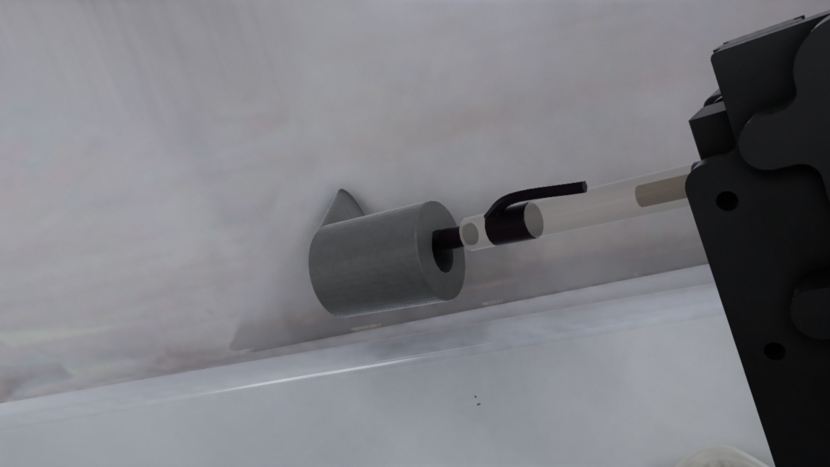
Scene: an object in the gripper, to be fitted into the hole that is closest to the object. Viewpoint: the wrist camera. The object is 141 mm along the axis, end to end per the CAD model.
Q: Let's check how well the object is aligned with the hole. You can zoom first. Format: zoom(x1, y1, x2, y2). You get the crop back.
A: zoom(410, 140, 620, 350)
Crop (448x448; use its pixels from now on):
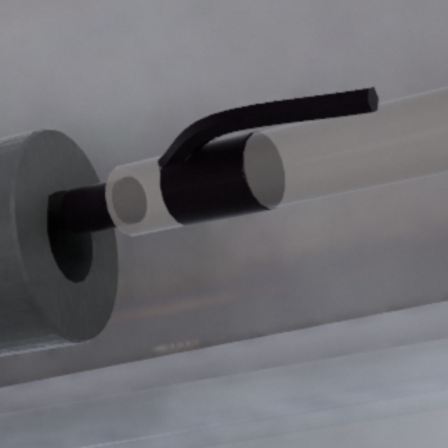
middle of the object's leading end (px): [74, 212]
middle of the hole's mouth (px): [69, 234]
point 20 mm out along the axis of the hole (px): [186, 211]
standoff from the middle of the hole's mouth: 0.003 m
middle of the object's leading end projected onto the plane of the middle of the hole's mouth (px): [56, 216]
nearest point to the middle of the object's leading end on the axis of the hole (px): [87, 230]

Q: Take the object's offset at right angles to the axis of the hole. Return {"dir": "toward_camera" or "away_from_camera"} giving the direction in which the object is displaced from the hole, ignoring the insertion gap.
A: {"dir": "toward_camera"}

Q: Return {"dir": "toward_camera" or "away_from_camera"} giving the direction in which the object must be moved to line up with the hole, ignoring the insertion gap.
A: {"dir": "away_from_camera"}

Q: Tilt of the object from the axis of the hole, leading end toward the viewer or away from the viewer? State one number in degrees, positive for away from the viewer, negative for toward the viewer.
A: +10.9

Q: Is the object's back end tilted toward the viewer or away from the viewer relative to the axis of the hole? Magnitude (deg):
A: 10.9° toward

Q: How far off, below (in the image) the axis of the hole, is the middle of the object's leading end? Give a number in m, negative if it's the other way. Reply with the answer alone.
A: -0.003

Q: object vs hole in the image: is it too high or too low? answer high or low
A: high
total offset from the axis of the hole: 0.005 m
